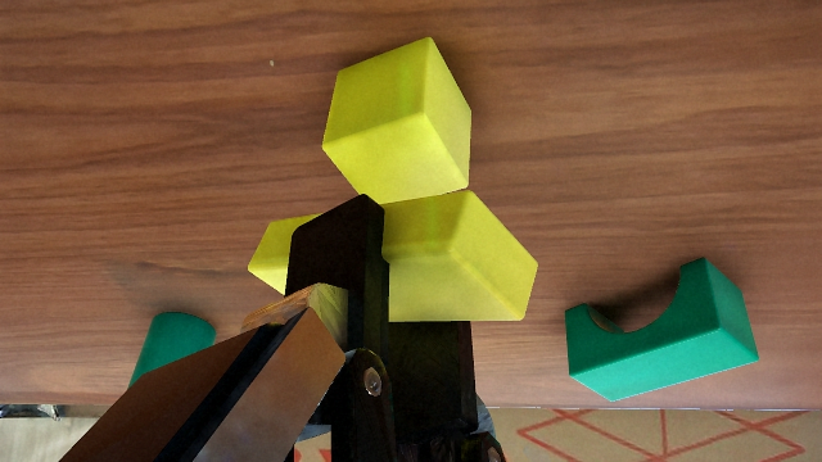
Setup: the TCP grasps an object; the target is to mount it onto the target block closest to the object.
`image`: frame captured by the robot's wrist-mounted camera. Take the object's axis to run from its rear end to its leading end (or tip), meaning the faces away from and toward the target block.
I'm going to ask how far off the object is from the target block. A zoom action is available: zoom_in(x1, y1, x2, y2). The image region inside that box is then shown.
zoom_in(180, 20, 610, 450)
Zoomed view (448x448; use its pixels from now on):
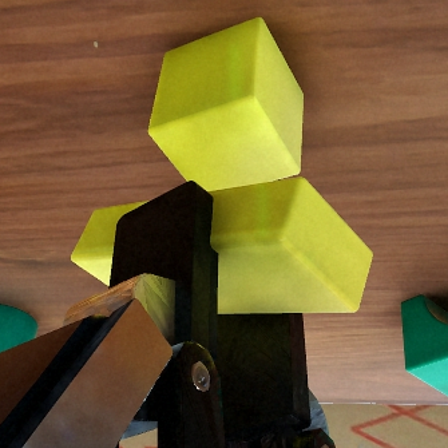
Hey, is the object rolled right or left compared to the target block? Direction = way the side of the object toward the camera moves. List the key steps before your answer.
Across its leading end, its midline runs from (185, 192) to (261, 260)
Matched to the target block, that would run from (193, 191) to (254, 260)
So it's rolled about 9° left
=> left
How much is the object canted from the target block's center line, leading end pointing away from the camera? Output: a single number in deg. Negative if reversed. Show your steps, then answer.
Leading end at (225, 228)
10 mm back along its center line: (212, 267)
If it were straight, that would be at (221, 265)
The difference has a component of 4.3 px away from the camera
At about 2.57 px/mm, that's 4.3 / 2.57 = 1.7 mm
Its rear end leans asin(1.7 / 10) = 10° that way, so its leading end points toward the camera
=> -10
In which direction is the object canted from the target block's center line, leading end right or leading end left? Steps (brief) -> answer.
Leading end at (225, 228)
10 mm back along its center line: (212, 267)
If it were straight, that would be at (221, 265)
The difference has a component of 8.7 px left
At about 4.66 px/mm, that's 8.7 / 4.66 = 1.9 mm
Its rear end leans asin(1.9 / 10) = 11° that way, so its leading end points right
=> right
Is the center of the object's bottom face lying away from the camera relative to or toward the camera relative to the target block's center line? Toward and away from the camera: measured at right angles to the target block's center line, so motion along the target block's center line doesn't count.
toward
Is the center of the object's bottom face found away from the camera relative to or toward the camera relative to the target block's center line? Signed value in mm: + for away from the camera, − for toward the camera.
-2.5
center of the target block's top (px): (225, 154)
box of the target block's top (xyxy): [143, 97, 303, 202]
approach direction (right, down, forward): [0.08, -0.79, 0.61]
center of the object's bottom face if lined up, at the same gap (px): (215, 233)
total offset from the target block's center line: 3.3 mm
